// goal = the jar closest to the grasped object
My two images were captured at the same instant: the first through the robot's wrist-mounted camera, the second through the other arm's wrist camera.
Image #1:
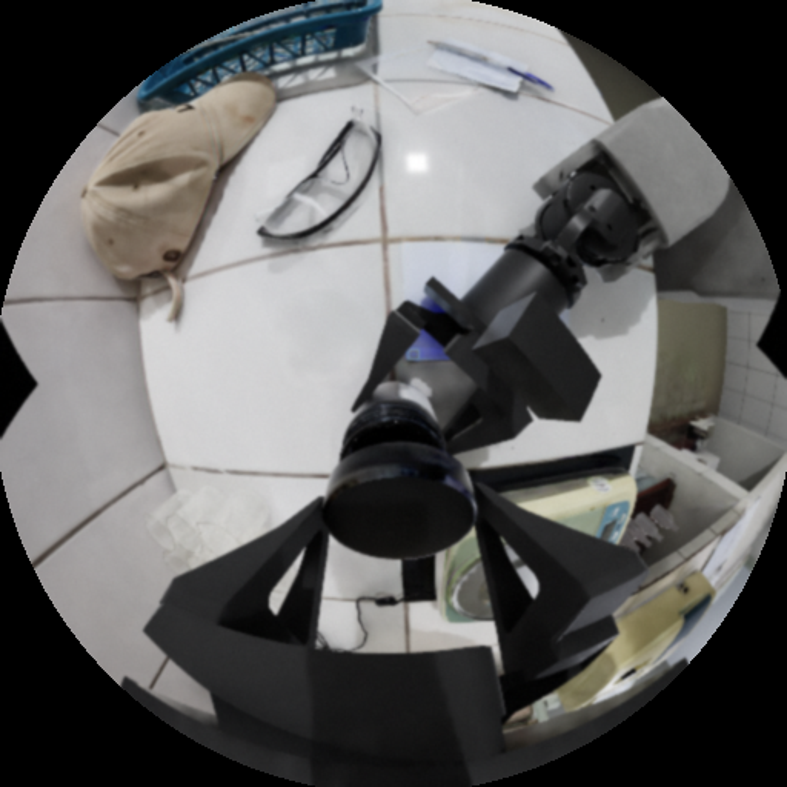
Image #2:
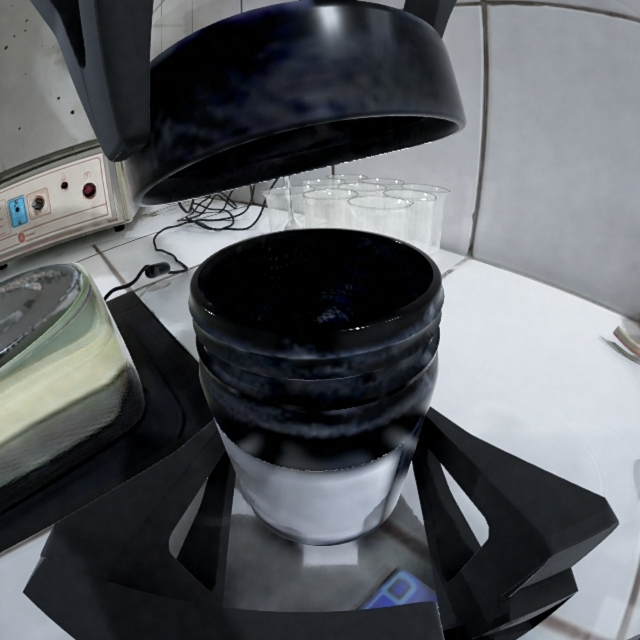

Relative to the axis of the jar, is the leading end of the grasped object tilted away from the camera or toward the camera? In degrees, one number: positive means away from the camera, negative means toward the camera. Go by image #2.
-10.9
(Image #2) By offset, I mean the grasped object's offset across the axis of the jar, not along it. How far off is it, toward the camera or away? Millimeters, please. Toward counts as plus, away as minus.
+3 mm
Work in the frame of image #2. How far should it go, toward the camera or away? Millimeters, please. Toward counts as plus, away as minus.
-3 mm
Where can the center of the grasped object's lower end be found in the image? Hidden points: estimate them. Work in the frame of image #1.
(399, 496)
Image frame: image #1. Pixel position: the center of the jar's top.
(392, 473)
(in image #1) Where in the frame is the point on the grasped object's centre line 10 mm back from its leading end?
(400, 514)
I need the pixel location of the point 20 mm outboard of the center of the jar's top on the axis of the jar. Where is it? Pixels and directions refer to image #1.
(391, 494)
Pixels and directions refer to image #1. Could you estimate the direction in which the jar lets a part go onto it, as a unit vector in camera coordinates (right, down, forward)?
[0.02, -0.23, 0.97]
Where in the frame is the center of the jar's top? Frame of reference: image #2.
(314, 261)
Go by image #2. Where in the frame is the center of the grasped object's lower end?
(299, 160)
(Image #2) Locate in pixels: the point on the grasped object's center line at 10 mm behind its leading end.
(287, 115)
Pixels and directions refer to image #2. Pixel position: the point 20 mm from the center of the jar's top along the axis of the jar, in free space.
(310, 173)
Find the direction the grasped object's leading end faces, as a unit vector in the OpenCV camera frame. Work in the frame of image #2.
[0.22, 0.90, 0.36]
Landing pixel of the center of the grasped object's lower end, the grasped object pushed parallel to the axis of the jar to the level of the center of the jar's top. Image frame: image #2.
(304, 266)
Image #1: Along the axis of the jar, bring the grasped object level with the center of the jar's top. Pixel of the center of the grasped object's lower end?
(399, 471)
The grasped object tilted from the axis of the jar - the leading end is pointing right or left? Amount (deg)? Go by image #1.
1.7 degrees left
